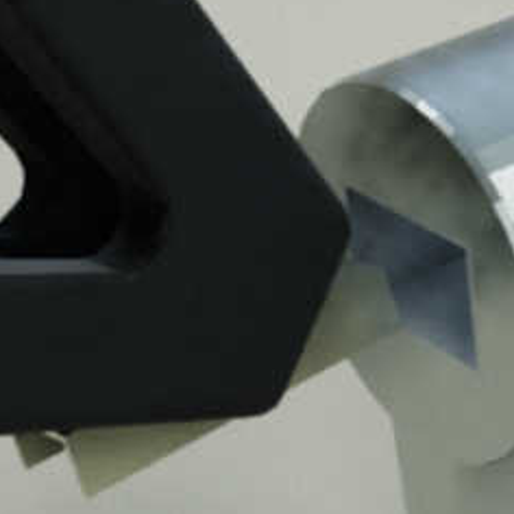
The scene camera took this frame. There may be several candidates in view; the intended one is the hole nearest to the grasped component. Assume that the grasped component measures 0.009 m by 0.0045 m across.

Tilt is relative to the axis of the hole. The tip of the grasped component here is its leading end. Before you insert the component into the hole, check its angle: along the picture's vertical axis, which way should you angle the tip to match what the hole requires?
Down
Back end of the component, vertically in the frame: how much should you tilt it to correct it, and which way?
4.6°, up
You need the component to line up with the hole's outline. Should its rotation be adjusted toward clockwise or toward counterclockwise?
It should be adjusted toward clockwise.
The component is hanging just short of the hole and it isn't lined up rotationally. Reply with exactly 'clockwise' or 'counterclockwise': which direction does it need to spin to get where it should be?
clockwise
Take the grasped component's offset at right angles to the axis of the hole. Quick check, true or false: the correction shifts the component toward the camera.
True
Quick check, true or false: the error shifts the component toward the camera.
False
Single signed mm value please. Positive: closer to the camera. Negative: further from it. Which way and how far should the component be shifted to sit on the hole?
4
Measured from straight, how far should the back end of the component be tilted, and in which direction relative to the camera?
2.4°, toward the camera
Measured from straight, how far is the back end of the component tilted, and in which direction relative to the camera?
2.4°, away from the camera
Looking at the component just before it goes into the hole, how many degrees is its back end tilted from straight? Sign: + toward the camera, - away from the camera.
-2.4°
